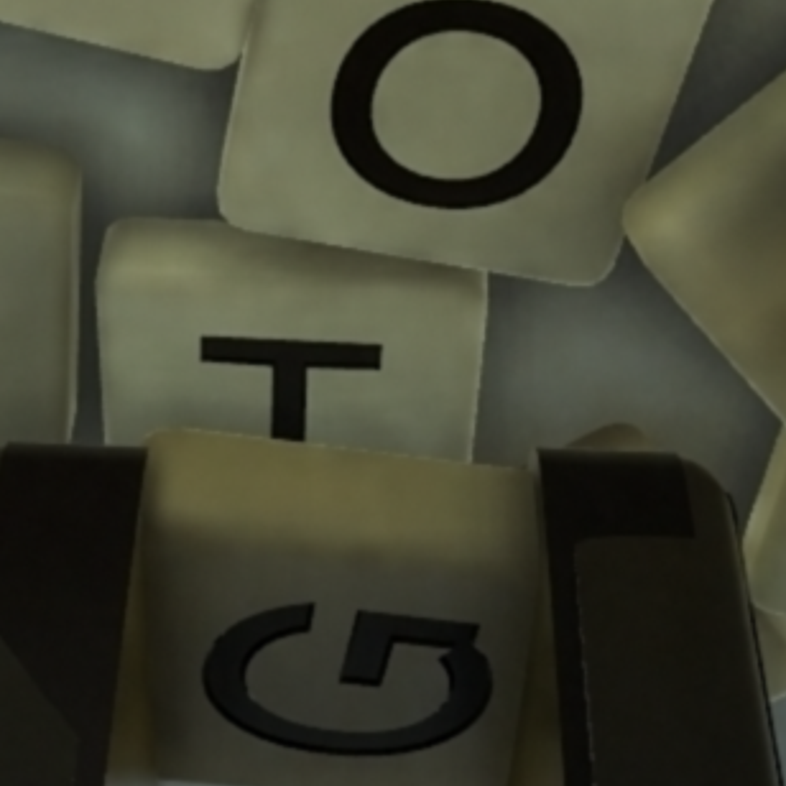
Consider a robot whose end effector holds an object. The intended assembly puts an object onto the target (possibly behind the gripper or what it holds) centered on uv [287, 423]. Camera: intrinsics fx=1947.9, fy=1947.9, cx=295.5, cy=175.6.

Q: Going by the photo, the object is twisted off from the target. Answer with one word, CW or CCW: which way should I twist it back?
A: CCW
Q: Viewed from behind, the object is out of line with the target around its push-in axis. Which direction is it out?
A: Clockwise
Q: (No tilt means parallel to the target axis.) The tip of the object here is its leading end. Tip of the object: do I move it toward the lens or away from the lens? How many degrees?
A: Away from the lens, 3.9°
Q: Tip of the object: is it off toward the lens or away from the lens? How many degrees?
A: Toward the lens, 3.9°
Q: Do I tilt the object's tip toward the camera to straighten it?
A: No.
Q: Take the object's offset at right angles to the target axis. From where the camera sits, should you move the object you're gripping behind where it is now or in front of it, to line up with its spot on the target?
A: Behind
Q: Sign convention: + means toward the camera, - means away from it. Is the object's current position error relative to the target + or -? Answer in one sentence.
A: The error is +.
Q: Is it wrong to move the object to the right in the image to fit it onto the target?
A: Yes
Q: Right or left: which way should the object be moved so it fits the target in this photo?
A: left
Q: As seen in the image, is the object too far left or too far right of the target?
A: Too far right
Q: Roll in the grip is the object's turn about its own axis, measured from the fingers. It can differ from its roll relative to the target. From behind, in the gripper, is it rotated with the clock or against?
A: with
